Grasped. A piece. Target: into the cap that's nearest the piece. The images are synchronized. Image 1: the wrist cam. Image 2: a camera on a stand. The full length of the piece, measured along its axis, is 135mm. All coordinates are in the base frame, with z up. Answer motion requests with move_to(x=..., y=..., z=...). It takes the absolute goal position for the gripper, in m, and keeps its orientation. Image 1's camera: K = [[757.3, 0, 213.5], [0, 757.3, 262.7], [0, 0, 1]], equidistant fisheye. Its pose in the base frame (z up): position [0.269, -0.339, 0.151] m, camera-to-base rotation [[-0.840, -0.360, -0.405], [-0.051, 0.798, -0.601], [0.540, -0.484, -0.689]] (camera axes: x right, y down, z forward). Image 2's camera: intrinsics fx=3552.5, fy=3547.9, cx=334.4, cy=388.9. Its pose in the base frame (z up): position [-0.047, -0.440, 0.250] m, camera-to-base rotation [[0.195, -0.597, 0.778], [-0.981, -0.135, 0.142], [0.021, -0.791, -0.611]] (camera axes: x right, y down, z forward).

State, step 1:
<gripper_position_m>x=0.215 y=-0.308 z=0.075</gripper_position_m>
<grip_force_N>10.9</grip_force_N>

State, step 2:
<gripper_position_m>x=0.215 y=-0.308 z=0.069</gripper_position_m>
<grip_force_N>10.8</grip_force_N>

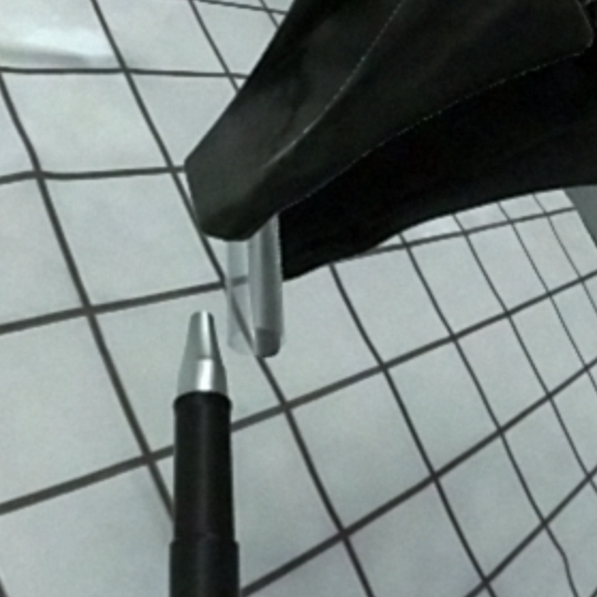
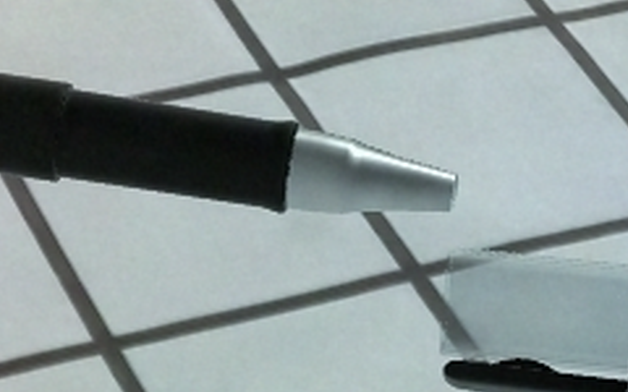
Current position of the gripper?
x=0.215 y=-0.308 z=0.069
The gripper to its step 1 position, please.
move_to(x=0.215, y=-0.308, z=0.075)
